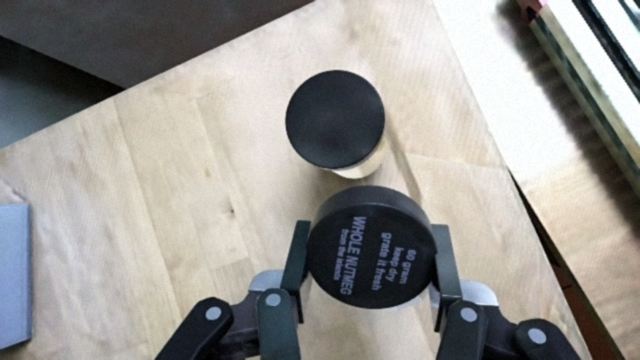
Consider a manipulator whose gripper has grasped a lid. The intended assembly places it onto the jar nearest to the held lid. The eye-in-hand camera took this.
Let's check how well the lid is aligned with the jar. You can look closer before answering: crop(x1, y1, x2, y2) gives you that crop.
crop(240, 120, 470, 350)
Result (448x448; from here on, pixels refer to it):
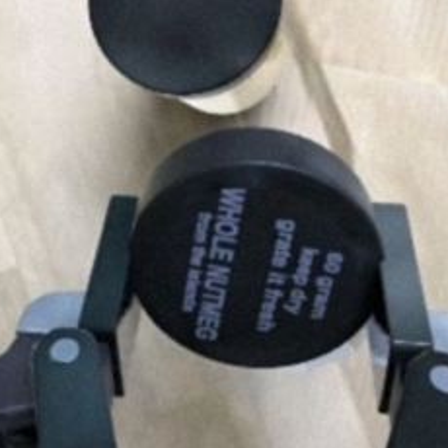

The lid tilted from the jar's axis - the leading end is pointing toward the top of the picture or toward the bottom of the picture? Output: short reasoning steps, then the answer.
Leading end at (253, 233)
10 mm back along its center line: (253, 262)
If it were straight, that would be at (250, 237)
The difference has a component of 25.9 px toward the bottom of the picture
At about 5.1 px/mm, that's 25.9 / 5.1 = 5.1 mm
Its rear end leans asin(5.1 / 10) = 31° that way, so its leading end points toward the top of the picture
Answer: up

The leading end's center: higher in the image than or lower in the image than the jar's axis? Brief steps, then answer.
Leading end at (253, 233), jar at (290, 274)
Gap along the axis ≈ 18.8 mm
Pushed straight on, it lands at (258, 226)
Its miss has a component of 46.9 px toward the top of the picture
Scale that way ≈ 4.35 px/mm
Offset = 46.9 / 4.35 = 10.8 mm
Answer: higher

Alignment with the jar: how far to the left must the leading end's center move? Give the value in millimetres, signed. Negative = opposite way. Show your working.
Leading end at (253, 233), jar at (290, 274)
Gap along the axis ≈ 18.8 mm
Pushed straight on, it lands at (258, 226)
Its miss has a component of 31.5 px to the left
Scale that way ≈ 4.36 px/mm
Offset = 31.5 / 4.36 = 7.2 mm
Answer: -7.2

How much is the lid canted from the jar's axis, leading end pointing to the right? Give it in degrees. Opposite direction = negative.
-3

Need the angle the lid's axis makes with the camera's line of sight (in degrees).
35°

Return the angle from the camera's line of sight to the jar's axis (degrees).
8°

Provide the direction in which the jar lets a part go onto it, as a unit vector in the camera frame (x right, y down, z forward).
[0.19, 0.06, 0.98]

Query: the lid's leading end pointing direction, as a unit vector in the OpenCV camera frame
[0.11, -0.45, 0.89]

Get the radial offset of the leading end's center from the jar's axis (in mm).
13.0 mm
